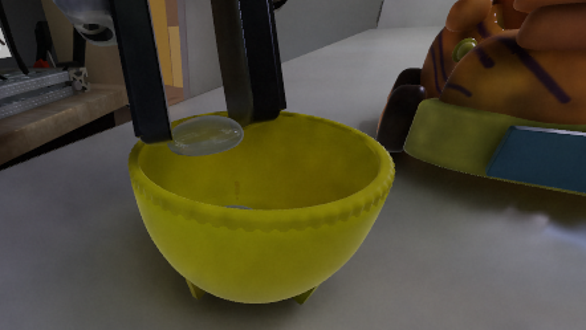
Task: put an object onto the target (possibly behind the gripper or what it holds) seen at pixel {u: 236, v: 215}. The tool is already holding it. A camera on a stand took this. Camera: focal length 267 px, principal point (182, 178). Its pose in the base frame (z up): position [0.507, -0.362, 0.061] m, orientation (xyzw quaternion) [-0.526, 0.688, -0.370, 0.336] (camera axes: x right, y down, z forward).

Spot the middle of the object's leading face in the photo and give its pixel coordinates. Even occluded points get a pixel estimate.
(205, 147)
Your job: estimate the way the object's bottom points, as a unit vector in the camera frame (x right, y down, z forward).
[0.15, 0.93, 0.33]
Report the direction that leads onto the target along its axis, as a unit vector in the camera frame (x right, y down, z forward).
[0.07, 0.86, 0.50]
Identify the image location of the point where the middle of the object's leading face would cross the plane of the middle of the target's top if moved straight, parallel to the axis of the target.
(208, 222)
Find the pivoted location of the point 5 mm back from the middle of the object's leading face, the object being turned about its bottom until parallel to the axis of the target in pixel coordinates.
(204, 128)
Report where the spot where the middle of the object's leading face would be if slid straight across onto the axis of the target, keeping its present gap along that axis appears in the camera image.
(238, 140)
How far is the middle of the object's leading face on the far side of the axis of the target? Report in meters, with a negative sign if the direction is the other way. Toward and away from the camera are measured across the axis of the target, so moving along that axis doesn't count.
-0.0039
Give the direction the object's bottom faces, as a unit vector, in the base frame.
[-0.20, -0.04, -0.98]
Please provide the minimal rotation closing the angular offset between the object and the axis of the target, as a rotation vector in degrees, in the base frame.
[2, -12, 0]
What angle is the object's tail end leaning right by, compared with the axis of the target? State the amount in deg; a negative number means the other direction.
-6
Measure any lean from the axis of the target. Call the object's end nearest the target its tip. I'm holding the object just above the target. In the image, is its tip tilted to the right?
Yes
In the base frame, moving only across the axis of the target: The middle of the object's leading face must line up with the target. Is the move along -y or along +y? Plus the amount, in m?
0.0092 m -y
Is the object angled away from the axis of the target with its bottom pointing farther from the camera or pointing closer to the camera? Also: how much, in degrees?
10 deg closer
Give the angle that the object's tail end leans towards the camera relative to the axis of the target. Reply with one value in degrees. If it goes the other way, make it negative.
-10
